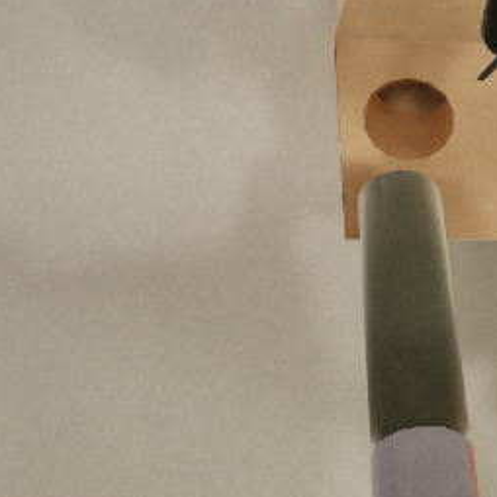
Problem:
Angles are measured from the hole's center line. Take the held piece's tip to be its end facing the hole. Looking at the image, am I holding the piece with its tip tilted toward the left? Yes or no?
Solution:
Yes

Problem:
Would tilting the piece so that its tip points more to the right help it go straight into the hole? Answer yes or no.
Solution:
yes

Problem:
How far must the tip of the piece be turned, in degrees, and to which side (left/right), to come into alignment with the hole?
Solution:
8 degrees, right

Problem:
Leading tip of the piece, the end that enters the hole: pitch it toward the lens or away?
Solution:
Away

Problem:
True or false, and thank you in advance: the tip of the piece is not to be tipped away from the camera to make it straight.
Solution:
False
